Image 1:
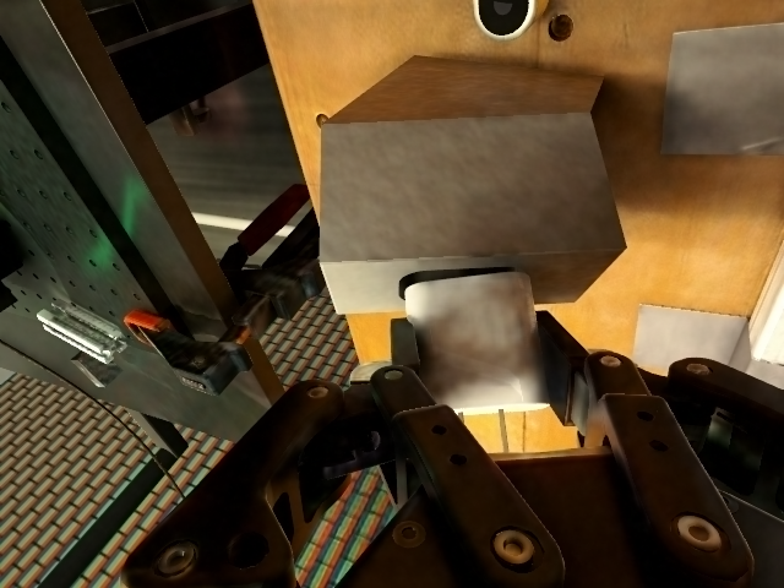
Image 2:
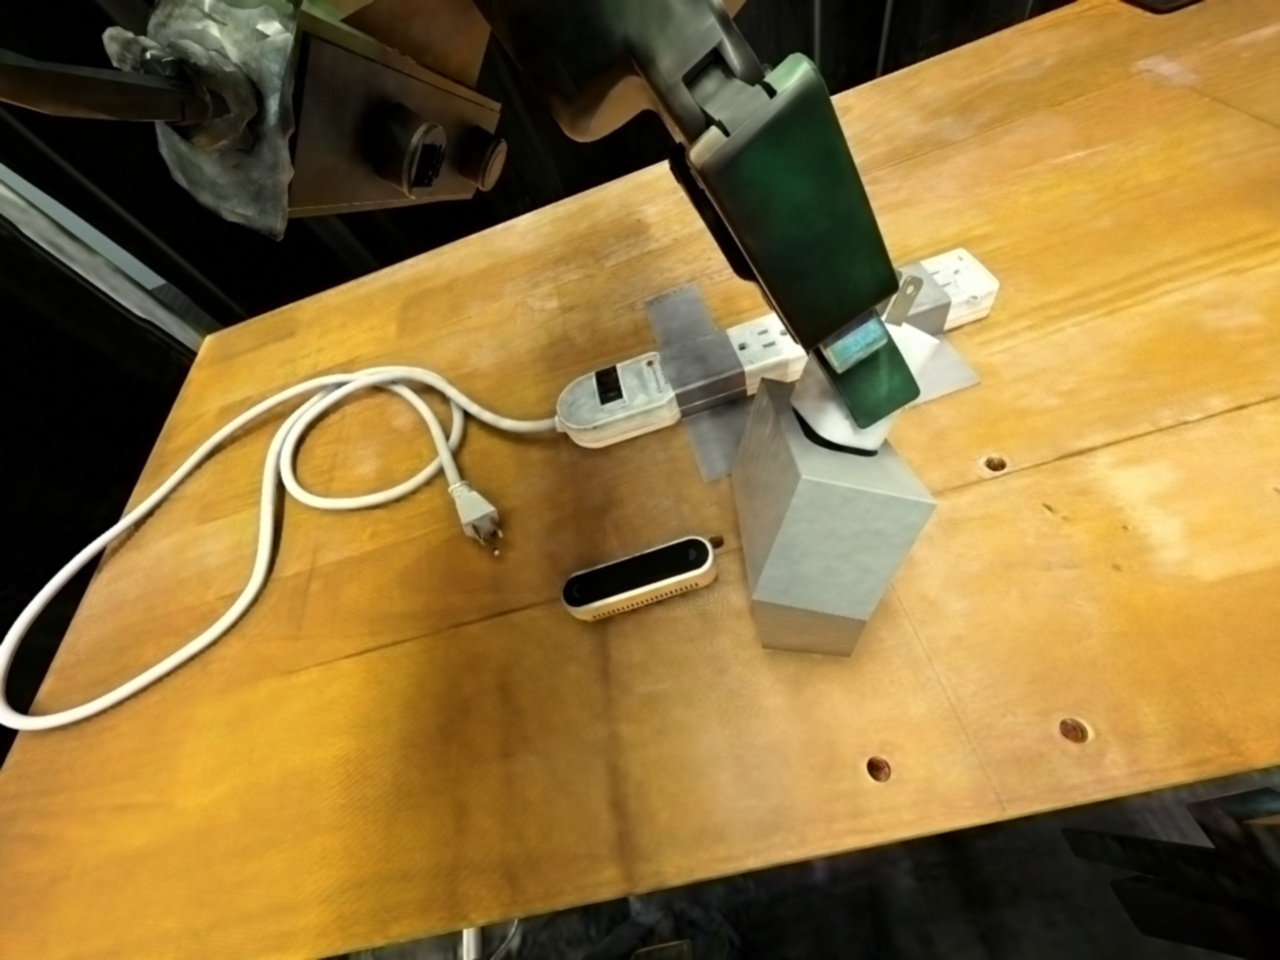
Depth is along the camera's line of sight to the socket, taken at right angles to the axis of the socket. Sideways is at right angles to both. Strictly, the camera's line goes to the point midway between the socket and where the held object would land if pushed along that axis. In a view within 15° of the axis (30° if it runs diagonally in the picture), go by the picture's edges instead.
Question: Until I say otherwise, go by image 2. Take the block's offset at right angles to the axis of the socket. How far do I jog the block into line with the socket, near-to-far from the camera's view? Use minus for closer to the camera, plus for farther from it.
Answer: -2 mm

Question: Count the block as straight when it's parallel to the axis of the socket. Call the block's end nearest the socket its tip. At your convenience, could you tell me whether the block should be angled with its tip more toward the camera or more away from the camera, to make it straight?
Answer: Away

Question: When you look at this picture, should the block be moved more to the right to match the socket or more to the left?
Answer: right

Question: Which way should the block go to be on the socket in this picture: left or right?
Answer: right

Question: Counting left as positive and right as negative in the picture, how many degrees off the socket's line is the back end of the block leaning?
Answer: -3.4°

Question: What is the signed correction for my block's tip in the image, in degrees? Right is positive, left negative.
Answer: 3.4°
